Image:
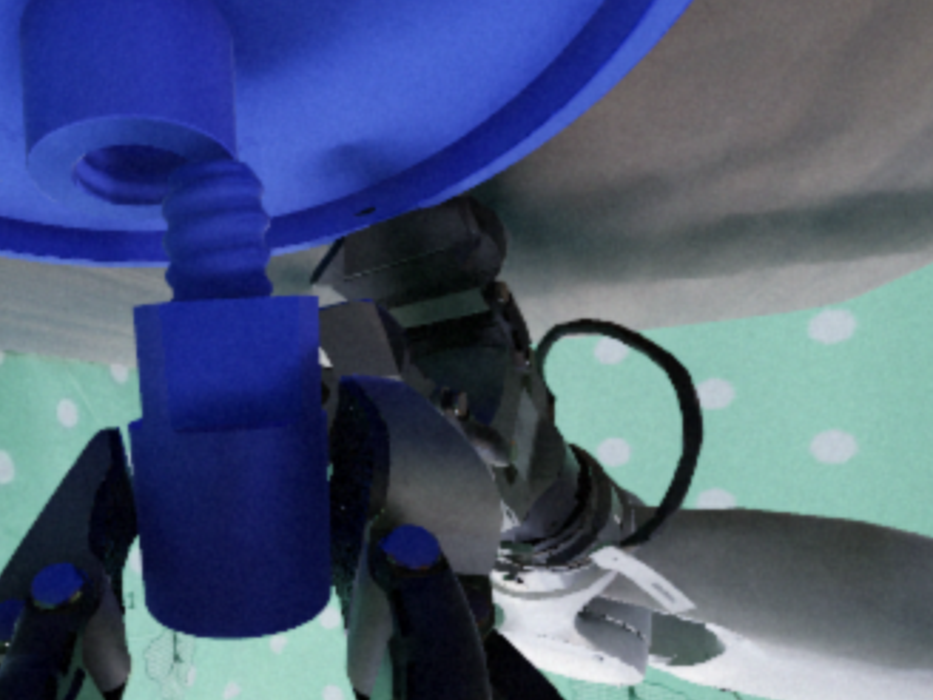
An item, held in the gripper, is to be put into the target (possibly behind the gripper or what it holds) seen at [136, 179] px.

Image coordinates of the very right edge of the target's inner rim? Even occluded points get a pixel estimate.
(198, 178)
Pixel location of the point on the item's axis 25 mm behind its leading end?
(219, 301)
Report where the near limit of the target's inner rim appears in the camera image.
(130, 145)
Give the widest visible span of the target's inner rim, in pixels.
124
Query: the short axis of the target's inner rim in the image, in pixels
59
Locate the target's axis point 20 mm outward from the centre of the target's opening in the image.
(141, 274)
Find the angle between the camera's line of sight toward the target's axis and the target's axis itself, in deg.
64
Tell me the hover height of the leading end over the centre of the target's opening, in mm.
2.1
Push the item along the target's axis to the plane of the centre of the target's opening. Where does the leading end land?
(211, 161)
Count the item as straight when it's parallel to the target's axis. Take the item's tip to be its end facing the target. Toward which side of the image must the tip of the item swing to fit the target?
Right
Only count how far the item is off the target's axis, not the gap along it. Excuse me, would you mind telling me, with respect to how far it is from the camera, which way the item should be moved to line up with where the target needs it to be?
Farther from the camera
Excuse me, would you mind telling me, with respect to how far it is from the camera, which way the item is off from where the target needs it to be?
Too near the camera
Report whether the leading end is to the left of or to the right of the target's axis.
Right
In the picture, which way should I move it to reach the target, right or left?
left
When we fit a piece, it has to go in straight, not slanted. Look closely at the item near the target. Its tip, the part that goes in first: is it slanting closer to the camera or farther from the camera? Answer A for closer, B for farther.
A
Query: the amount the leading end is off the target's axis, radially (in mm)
17.0
